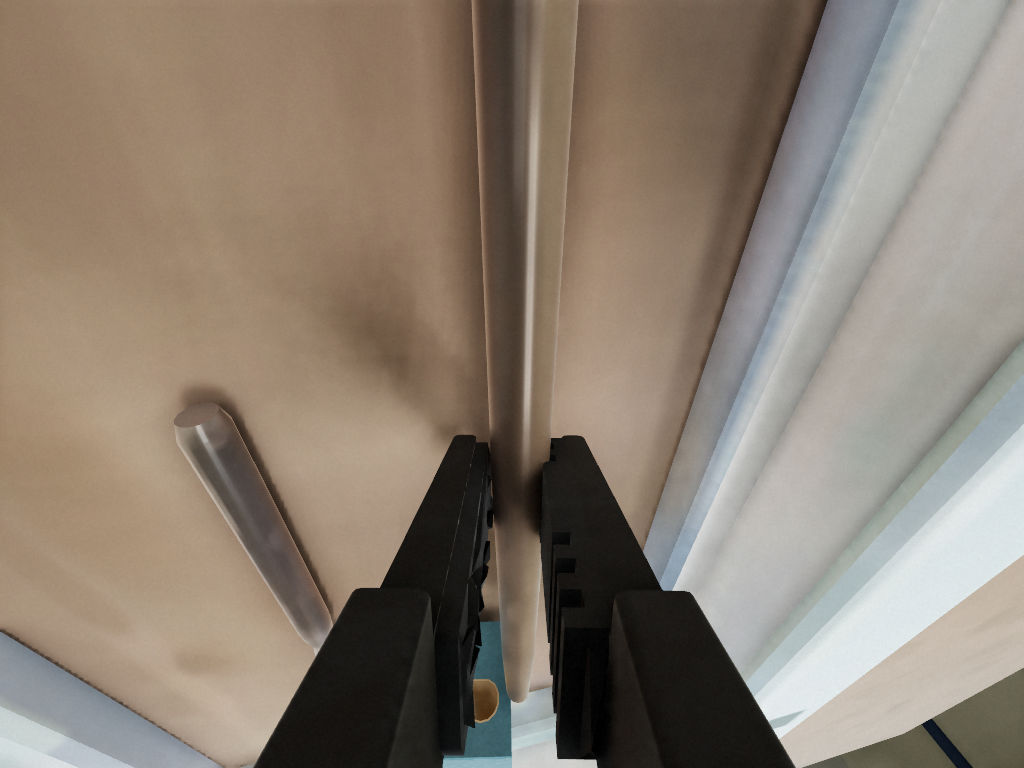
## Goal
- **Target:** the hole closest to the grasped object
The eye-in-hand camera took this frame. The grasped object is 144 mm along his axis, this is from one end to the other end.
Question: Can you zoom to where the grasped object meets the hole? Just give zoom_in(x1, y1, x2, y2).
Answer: zoom_in(460, 618, 610, 768)
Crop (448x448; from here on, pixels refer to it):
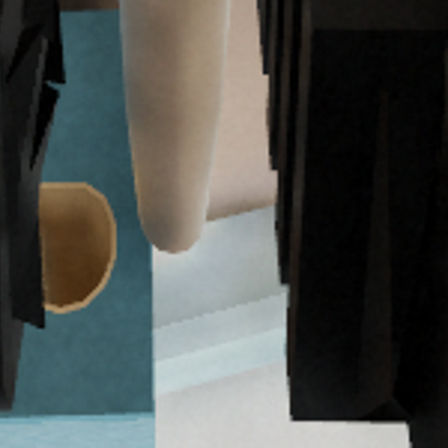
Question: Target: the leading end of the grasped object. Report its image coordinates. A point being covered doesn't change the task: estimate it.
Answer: (172, 220)
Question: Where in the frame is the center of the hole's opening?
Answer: (61, 242)
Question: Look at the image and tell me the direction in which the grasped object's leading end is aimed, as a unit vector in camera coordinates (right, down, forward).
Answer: [0.00, 0.85, 0.52]
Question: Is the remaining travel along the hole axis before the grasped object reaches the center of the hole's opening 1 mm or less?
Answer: no
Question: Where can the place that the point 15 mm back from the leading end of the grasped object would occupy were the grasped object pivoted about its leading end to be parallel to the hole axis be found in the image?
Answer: (173, 150)
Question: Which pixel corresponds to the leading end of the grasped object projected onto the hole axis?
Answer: (58, 225)
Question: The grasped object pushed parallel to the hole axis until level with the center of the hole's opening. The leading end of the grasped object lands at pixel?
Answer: (171, 237)
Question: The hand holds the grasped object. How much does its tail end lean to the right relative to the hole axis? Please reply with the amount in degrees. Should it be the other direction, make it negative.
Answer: +0.4
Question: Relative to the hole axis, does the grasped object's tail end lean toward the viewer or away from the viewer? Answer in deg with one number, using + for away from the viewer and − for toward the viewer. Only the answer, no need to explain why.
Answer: +4.5
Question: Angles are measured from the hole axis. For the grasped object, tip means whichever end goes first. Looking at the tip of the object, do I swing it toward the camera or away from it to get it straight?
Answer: Away
